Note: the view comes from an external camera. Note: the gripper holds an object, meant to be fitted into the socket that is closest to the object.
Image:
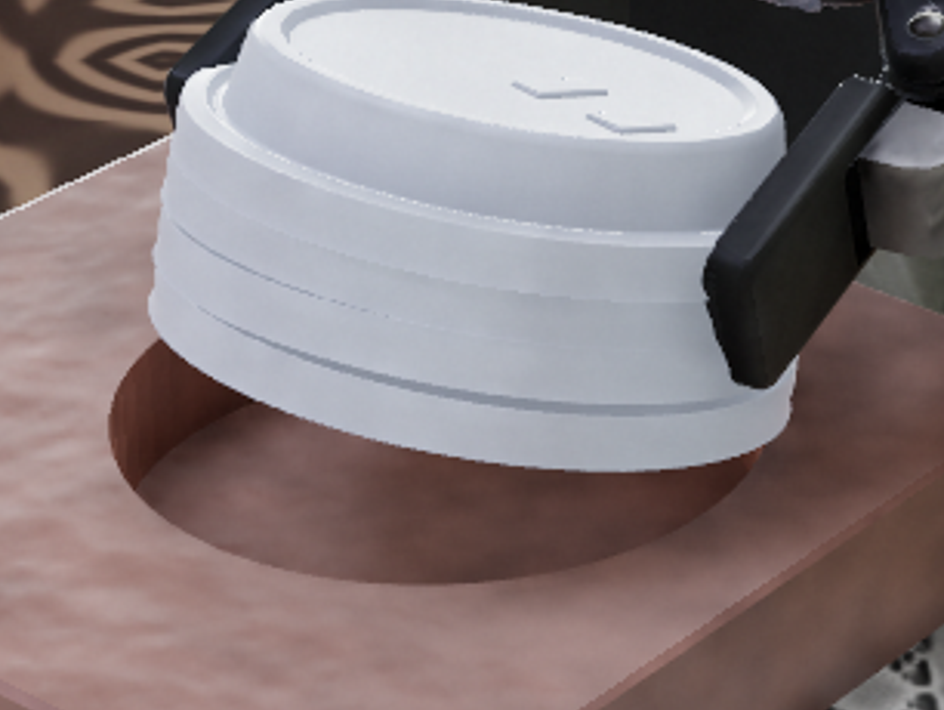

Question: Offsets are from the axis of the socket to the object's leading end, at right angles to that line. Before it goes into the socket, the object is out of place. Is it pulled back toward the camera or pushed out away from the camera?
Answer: Pulled back

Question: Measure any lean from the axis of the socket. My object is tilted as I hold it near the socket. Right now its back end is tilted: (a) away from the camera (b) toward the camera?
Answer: a

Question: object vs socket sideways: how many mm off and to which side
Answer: 4.1 mm, right

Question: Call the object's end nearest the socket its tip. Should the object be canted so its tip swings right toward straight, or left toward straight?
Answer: Right
